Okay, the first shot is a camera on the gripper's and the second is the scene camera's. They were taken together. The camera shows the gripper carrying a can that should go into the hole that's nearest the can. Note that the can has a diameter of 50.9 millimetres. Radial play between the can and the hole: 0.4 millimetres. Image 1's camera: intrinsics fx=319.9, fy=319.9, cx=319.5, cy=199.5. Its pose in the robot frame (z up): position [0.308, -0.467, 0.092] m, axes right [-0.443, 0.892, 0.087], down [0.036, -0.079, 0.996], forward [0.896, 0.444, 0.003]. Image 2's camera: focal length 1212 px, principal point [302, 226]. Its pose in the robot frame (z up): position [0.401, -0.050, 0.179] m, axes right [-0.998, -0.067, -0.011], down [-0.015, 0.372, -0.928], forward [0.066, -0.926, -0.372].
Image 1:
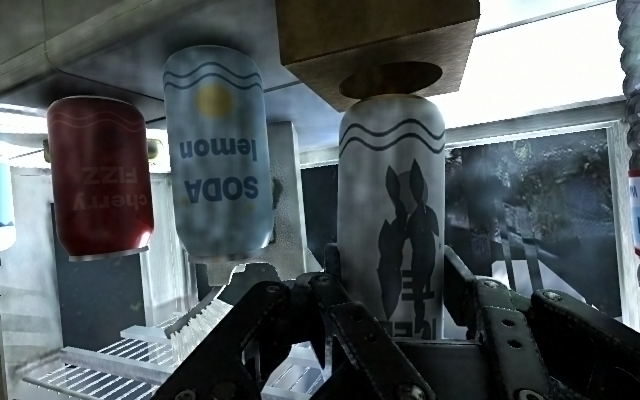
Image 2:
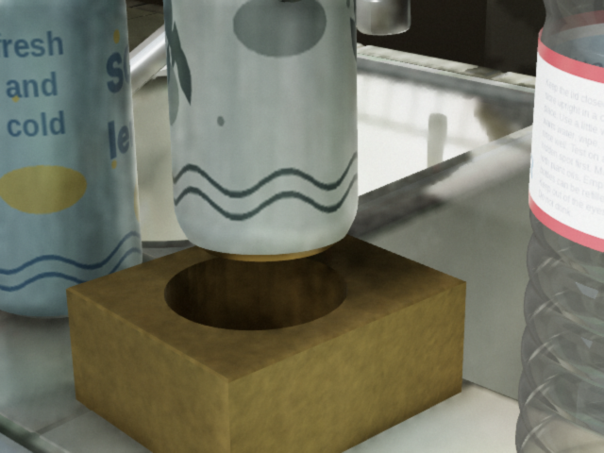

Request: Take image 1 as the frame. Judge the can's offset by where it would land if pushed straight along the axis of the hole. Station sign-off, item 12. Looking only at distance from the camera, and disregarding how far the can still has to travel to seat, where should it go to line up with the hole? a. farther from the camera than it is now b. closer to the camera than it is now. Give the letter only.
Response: a

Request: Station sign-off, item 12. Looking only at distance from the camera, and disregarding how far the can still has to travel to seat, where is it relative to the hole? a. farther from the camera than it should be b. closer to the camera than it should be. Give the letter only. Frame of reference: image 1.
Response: b

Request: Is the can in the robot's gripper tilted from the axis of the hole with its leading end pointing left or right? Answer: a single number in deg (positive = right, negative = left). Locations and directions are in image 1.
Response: 6

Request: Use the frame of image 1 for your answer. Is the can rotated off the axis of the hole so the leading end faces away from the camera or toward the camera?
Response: away

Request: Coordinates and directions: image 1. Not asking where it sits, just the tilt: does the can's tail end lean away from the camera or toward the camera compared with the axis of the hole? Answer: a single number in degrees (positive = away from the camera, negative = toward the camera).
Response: -3
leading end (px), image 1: [390, 107]
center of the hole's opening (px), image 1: [388, 83]
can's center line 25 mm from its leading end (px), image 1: [389, 157]
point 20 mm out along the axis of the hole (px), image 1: [392, 122]
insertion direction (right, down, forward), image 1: [-0.09, -1.00, 0.00]
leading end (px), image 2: [267, 242]
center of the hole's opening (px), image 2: [256, 289]
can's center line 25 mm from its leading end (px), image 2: [264, 154]
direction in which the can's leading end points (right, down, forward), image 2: [0.02, 0.96, 0.26]
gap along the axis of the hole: 13.2 mm
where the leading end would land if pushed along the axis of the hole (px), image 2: [268, 285]
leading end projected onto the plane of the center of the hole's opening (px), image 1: [388, 80]
